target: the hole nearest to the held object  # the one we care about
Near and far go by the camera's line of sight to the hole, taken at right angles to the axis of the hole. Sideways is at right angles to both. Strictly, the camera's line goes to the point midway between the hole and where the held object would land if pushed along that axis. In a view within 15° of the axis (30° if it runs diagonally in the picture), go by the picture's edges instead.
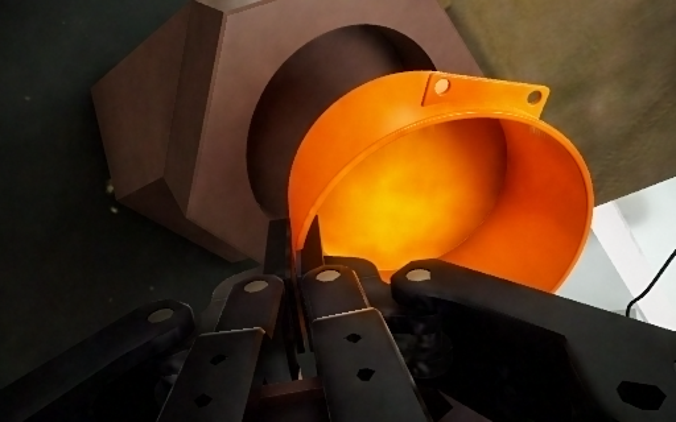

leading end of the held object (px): (402, 181)
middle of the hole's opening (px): (355, 144)
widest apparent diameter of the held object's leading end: 225 px
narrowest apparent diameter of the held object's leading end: 185 px
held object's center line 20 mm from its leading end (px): (420, 213)
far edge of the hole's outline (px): (421, 189)
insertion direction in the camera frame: [-0.48, -0.43, 0.77]
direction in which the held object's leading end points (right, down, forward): [-0.18, -0.54, 0.82]
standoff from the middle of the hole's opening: 27 mm
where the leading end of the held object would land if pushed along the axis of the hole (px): (361, 154)
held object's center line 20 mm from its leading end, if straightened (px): (438, 206)
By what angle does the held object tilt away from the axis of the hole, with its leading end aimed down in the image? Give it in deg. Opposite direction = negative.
-14
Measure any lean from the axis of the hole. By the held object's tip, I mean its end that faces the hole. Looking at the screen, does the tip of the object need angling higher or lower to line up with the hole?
Lower
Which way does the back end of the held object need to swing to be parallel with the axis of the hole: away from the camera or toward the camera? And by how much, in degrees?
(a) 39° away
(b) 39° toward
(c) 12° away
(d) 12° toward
c
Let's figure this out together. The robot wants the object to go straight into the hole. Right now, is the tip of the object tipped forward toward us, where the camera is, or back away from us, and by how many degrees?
Back away from us, 12 degrees.
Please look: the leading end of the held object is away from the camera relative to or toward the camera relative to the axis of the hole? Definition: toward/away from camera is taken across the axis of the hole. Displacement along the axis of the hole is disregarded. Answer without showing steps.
away
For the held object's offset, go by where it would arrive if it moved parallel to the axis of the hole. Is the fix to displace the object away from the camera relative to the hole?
No
